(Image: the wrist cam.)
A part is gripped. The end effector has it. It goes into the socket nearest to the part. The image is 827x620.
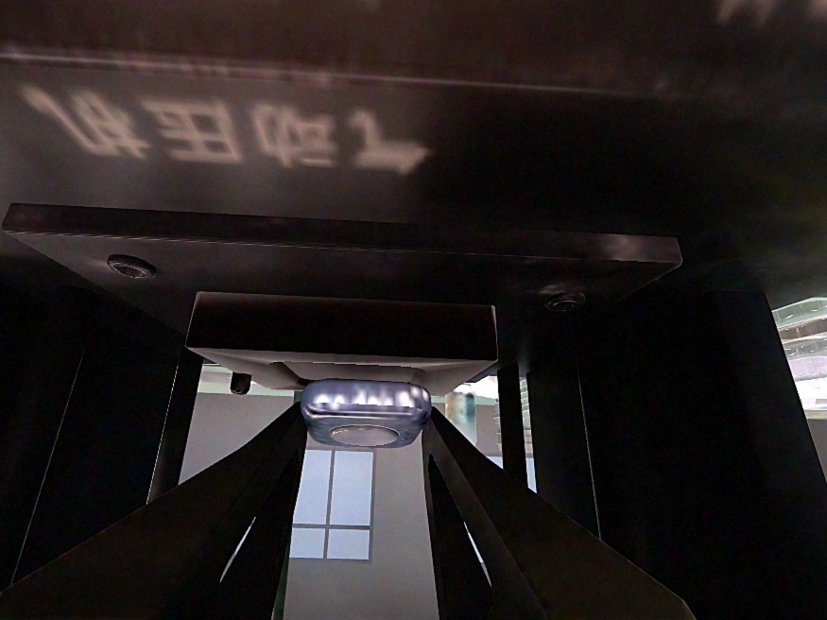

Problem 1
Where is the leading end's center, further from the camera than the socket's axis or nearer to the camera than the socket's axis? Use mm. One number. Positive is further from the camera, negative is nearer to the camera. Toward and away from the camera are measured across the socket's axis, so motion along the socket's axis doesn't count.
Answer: -3.1
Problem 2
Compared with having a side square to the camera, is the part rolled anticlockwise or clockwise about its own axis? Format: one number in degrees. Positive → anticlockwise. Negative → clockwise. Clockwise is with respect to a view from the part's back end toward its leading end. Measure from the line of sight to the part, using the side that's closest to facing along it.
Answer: -2
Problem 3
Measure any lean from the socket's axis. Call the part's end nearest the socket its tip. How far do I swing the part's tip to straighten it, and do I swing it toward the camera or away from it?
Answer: 14°, toward the camera
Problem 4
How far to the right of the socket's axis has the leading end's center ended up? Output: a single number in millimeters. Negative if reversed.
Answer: 5.4
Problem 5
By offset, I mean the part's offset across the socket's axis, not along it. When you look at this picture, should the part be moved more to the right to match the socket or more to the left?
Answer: left
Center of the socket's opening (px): (351, 379)
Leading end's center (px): (365, 404)
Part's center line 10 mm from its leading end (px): (364, 433)
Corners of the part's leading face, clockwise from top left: (301, 374), (435, 381), (411, 425), (313, 420)
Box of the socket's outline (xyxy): [261, 360, 430, 392]
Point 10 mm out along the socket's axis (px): (349, 408)
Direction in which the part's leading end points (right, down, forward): [0.02, -0.85, 0.52]
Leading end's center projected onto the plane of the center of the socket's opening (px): (367, 378)
